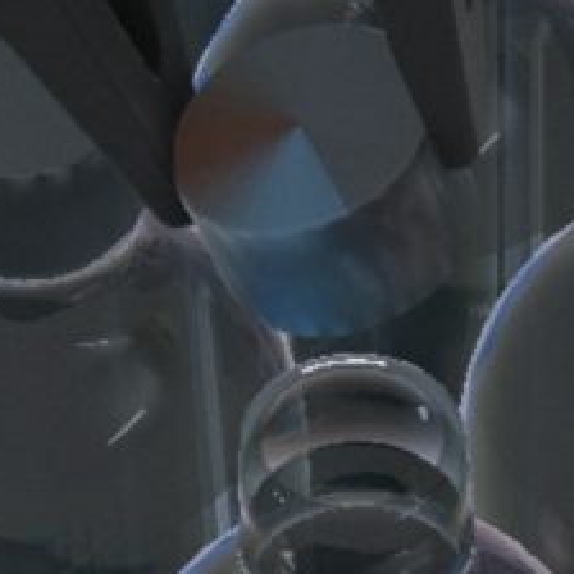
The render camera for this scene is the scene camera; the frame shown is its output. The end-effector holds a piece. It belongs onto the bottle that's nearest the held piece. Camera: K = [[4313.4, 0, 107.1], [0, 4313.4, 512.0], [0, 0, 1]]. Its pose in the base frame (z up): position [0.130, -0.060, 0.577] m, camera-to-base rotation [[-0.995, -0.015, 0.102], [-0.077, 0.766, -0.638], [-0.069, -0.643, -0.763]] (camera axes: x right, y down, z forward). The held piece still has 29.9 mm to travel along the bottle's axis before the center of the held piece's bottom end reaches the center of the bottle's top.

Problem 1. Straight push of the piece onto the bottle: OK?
Not yet. Swing the piece's upper end 16° right and 3° away from the camera, pivoting on its lower end. Shift the piece 2 mm towards the camera. Then push it straight on.

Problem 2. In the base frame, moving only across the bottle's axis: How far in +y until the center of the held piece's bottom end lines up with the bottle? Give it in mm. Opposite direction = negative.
+2

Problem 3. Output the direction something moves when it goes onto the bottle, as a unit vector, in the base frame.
[0.00, 0.00, -1.00]

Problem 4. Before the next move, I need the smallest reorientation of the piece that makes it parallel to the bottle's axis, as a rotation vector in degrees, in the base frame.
[4, -15, 0]
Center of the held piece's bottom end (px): (348, 229)
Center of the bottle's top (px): (352, 435)
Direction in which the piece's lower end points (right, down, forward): [0.33, 0.57, 0.75]
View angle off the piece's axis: 43°
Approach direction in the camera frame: [0.07, 0.64, 0.76]
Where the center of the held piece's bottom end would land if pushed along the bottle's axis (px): (355, 419)
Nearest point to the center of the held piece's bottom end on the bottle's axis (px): (344, 246)
